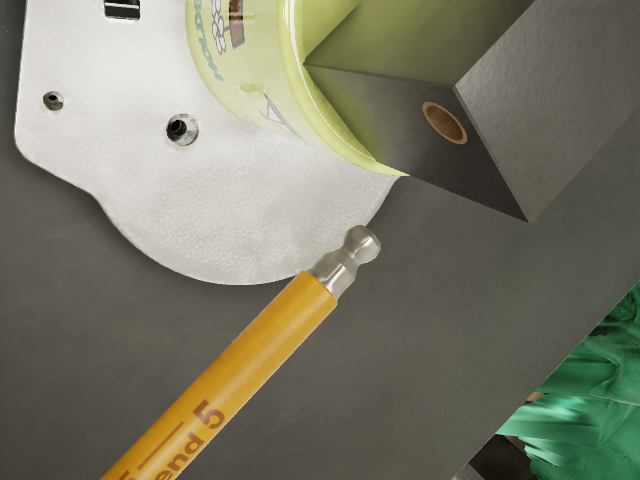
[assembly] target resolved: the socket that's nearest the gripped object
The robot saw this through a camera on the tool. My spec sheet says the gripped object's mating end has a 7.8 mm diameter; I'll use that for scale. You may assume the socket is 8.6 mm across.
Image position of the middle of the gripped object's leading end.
(369, 234)
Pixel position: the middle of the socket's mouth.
(444, 123)
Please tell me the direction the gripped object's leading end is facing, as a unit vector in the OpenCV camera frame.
[0.68, -0.71, 0.17]
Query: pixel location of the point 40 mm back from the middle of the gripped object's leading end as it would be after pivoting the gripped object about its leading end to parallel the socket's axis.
(192, 423)
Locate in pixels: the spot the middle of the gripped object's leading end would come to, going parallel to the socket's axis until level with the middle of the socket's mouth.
(475, 121)
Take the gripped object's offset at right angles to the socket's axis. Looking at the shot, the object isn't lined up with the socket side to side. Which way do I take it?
Left
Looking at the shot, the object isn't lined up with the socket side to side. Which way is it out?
Right
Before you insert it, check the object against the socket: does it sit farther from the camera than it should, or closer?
Closer
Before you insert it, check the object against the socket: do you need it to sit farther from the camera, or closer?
Farther
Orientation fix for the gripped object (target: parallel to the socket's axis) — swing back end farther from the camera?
Yes
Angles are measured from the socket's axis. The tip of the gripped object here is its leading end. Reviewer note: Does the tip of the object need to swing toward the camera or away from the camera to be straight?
The tip needs to swing 5° toward the camera.
